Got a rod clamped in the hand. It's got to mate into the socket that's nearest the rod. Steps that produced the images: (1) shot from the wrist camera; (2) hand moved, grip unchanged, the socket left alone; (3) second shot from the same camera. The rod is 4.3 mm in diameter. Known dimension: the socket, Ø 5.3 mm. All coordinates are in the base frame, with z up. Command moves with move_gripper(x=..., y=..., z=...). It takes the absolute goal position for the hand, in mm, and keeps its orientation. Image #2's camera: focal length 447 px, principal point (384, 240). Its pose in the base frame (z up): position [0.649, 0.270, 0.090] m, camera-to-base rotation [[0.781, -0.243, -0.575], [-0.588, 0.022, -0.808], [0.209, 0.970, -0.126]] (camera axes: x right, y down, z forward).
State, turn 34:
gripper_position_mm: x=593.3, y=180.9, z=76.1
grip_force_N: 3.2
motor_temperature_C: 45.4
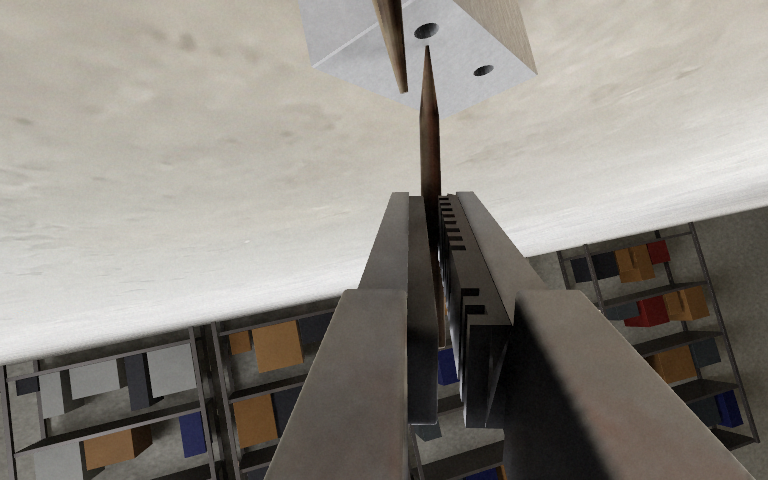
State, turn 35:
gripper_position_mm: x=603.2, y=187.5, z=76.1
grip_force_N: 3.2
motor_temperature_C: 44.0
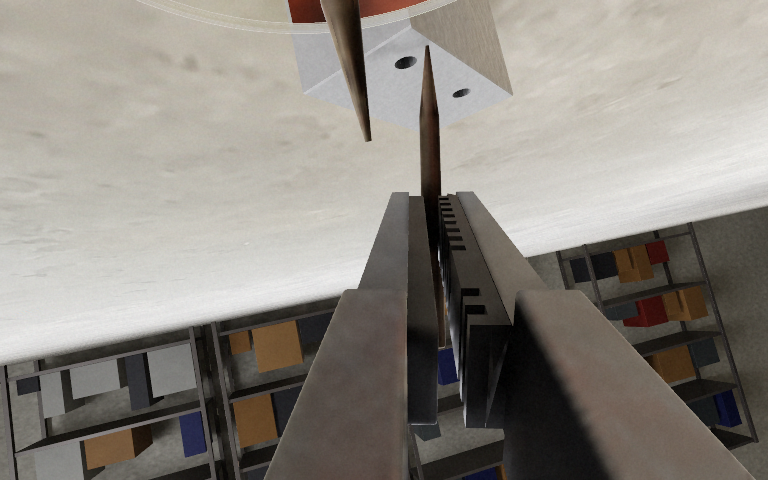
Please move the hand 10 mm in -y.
move_gripper(x=603.2, y=177.5, z=76.1)

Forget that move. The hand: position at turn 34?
x=593.3, y=180.9, z=76.1
